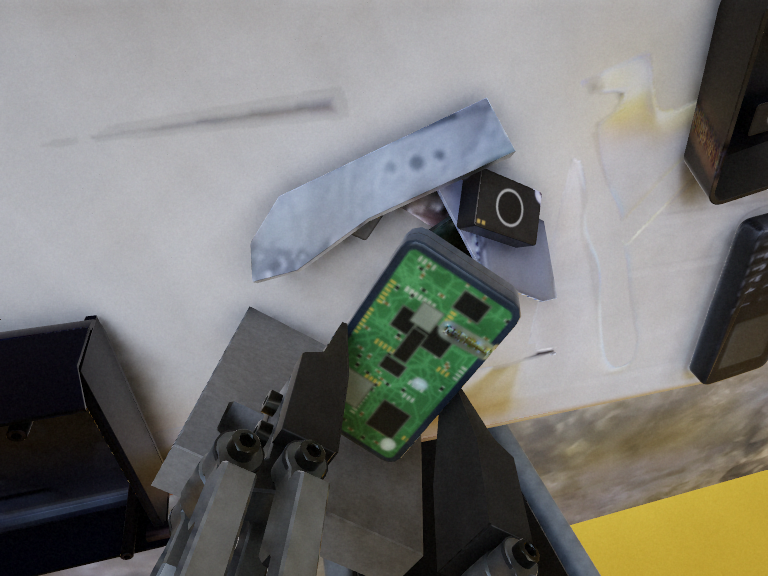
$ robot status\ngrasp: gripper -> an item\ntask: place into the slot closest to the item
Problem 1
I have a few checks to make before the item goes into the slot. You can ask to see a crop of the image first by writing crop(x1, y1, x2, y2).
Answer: crop(100, 226, 450, 576)
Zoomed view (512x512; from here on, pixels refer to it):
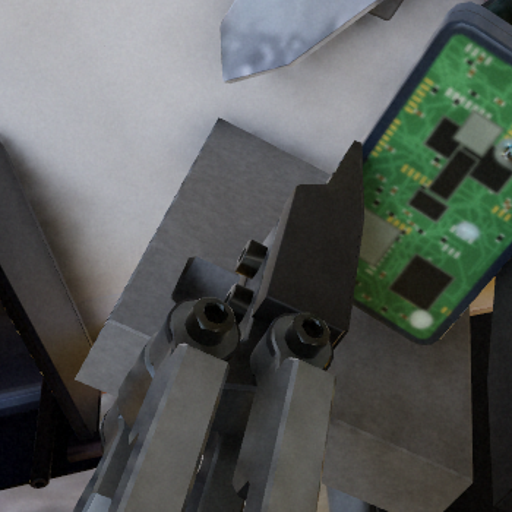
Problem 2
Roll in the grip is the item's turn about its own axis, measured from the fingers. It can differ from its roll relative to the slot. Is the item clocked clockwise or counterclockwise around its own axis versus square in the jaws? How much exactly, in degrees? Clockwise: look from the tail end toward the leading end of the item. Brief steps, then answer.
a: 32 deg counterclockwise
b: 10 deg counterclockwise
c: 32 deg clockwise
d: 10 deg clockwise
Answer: Across its leading end, its midline runs from (297, 248) to (427, 330)
Square in the fingers, that would run from (293, 257) to (429, 321)
So it's rolled about 10° clockwise
=> d
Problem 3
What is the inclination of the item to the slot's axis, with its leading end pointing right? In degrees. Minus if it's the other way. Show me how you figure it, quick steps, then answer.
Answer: Leading end at (363, 289)
50 mm back along its center line: (480, 136)
If it were straight, that would be at (479, 137)
The difference has a component of 0.2 px right
At about 4.82 px/mm, that's 0.2 / 4.82 = 0.0 mm
Its tail end leans asin(0.0 / 50) = 0° that way
=> 0
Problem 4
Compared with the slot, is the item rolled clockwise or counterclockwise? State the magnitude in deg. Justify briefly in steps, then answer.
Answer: Across its leading end, its midline runs from (297, 248) to (427, 330)
Matched to the slot, that would run from (294, 256) to (429, 322)
So it's rolled about 9° clockwise
=> 9 deg clockwise
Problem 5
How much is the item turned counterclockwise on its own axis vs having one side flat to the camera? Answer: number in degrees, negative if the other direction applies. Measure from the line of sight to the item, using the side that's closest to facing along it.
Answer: 10
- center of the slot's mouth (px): (258, 312)
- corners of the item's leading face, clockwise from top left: (306, 231), (432, 310), (422, 351), (286, 267)
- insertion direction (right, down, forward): [-0.52, 0.74, 0.42]
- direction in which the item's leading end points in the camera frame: [-0.52, 0.75, 0.42]
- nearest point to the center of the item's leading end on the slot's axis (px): (295, 258)
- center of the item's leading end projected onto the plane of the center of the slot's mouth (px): (324, 340)
